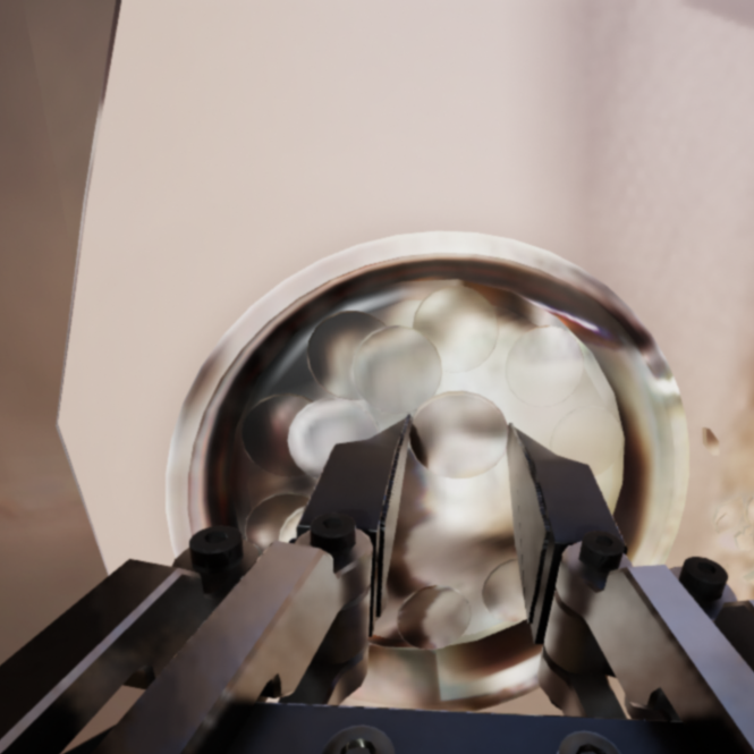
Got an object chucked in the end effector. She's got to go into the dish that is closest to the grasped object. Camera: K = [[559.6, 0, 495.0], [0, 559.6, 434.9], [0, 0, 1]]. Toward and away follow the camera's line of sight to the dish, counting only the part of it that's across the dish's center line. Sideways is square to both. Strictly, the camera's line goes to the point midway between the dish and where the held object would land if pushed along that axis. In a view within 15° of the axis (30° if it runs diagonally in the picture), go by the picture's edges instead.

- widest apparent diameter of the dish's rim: 493 px
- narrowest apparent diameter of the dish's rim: 444 px
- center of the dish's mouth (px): (455, 506)
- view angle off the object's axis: 31°
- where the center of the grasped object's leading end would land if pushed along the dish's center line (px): (450, 419)
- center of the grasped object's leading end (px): (458, 434)
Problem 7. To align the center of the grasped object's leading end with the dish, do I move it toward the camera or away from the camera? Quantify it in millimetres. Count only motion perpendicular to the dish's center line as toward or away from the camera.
away, 24.5 mm
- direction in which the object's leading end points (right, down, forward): [-0.05, -0.52, 0.85]
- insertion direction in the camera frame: [-0.23, -0.30, 0.93]
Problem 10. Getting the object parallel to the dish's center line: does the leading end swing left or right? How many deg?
left, 14°
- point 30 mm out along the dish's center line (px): (475, 559)
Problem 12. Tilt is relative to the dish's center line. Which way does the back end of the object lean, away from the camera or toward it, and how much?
Away from the camera, 9 degrees.
